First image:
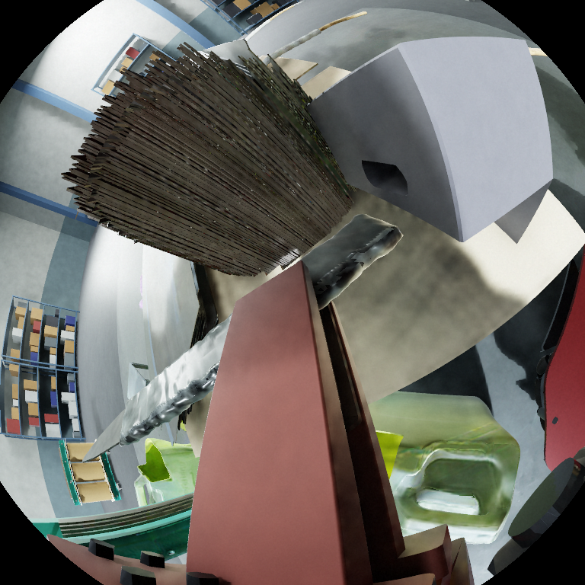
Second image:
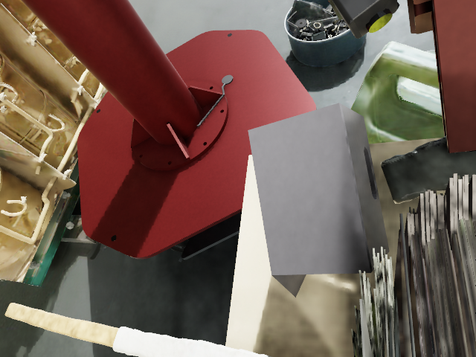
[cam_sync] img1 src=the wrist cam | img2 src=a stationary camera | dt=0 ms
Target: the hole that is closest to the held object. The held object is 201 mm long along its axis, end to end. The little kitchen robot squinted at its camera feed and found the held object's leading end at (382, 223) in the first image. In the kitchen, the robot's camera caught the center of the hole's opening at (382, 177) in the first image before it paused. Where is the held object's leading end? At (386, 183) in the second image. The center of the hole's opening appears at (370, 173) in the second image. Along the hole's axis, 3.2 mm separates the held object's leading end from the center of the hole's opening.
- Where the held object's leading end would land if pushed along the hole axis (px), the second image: (379, 184)
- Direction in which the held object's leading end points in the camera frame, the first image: [0.79, -0.62, -0.06]
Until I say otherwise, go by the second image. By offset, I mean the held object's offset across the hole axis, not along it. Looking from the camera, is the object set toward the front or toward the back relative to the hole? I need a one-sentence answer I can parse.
It is set toward the back.
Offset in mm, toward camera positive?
-15.8 mm
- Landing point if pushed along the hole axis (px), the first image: (390, 219)
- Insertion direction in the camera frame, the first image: [0.86, -0.49, -0.17]
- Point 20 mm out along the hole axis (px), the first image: (319, 211)
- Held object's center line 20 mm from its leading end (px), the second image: (432, 168)
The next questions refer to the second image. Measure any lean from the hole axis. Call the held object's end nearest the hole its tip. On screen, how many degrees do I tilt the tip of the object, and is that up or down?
9°, up
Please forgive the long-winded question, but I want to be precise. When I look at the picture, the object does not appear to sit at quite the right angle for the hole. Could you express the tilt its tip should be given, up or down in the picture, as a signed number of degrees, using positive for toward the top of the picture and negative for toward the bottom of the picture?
+9°
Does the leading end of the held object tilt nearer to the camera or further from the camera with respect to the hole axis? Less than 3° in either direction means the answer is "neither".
Nearer
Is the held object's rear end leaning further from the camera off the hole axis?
Yes
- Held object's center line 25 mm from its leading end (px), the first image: (321, 271)
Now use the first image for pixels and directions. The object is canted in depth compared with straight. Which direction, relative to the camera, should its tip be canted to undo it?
Toward the camera
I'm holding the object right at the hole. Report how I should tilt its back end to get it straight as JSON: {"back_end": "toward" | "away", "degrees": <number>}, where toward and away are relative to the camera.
{"back_end": "away", "degrees": 7}
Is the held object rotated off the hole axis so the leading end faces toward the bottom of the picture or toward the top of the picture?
Up
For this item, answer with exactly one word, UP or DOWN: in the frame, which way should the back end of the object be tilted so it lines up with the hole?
UP
